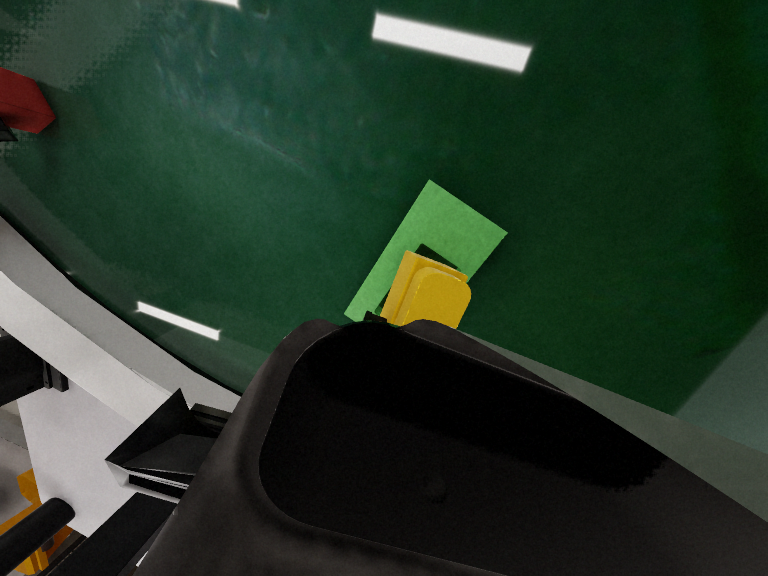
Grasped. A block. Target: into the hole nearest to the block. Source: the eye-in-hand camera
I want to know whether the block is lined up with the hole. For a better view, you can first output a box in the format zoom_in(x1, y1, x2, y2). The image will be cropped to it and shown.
zoom_in(320, 180, 500, 360)
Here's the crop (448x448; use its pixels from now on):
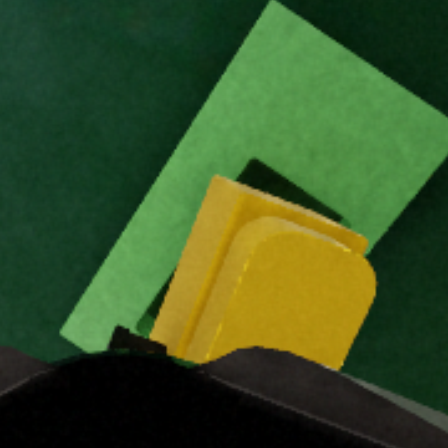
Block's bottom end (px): (222, 294)
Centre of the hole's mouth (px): (236, 279)
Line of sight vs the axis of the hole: 16.9 degrees
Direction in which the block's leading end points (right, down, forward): [-0.06, -0.26, 0.96]
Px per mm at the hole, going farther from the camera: 3.0

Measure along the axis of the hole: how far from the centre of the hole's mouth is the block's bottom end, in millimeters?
Hard to tell from this far: probably 8 to 27 mm. A closer look would settle it.
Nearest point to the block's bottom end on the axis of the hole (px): (234, 292)
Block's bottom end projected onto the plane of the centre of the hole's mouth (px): (225, 281)
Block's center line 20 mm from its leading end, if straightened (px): (217, 318)

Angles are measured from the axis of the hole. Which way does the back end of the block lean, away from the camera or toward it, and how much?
Toward the camera, 3.0 degrees.

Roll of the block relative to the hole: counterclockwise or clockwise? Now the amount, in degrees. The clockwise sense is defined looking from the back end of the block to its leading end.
12.1 degrees counterclockwise

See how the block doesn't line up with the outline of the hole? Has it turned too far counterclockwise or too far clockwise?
counterclockwise

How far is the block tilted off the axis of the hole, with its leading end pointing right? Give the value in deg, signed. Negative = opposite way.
-13.4

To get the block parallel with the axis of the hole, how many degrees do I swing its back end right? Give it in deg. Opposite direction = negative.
-13.4
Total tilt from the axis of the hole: 13.8 degrees
